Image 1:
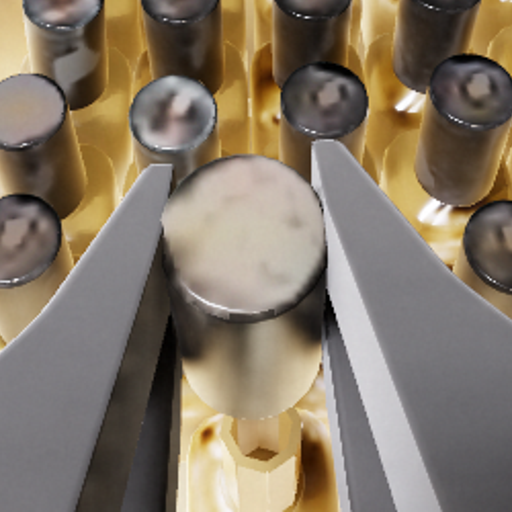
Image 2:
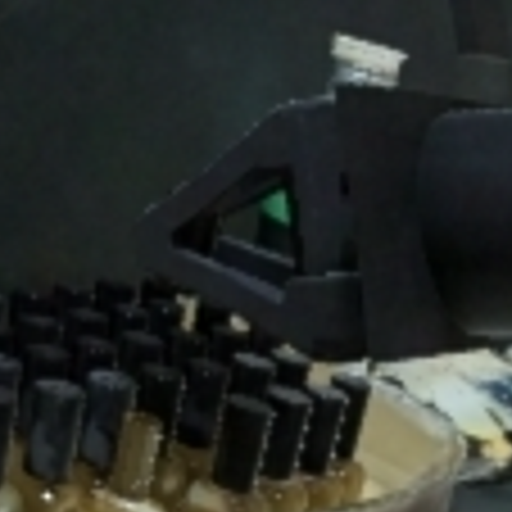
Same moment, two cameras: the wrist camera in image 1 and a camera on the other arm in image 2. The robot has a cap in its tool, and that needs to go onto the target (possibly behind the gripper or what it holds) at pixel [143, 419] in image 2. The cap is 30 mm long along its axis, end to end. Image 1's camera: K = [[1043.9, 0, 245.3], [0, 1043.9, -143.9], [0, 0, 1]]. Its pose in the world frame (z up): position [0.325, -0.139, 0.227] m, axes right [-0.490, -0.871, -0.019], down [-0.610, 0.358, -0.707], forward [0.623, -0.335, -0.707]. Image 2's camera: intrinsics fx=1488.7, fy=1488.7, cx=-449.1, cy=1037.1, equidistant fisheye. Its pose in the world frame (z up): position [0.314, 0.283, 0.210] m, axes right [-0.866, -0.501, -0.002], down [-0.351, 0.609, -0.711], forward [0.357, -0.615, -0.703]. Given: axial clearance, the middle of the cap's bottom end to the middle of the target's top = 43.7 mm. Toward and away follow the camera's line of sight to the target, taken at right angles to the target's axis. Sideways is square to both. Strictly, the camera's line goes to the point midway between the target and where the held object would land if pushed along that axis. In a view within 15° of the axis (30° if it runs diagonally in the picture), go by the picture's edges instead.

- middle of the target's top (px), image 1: (260, 427)
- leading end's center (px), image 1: (251, 344)
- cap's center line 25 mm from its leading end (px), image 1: (245, 250)
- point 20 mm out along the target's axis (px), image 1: (259, 378)
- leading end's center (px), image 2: (178, 290)
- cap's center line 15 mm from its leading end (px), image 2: (187, 242)
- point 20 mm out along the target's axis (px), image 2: (155, 359)
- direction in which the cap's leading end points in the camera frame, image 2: [0.00, 0.69, 0.72]
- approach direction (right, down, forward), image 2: [0.00, 0.71, 0.70]
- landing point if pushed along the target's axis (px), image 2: (152, 425)
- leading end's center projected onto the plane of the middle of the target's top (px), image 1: (255, 462)
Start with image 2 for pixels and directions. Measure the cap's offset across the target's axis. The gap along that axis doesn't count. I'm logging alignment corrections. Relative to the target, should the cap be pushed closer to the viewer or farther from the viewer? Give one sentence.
It should be pushed farther from the viewer.
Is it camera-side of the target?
Yes.
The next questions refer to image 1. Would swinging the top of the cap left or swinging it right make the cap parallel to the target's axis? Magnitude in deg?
0 degrees
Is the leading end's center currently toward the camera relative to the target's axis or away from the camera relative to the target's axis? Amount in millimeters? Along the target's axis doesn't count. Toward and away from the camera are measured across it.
toward, 4.4 mm
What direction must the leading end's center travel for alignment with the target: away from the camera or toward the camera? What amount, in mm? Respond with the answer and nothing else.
away, 4.4 mm
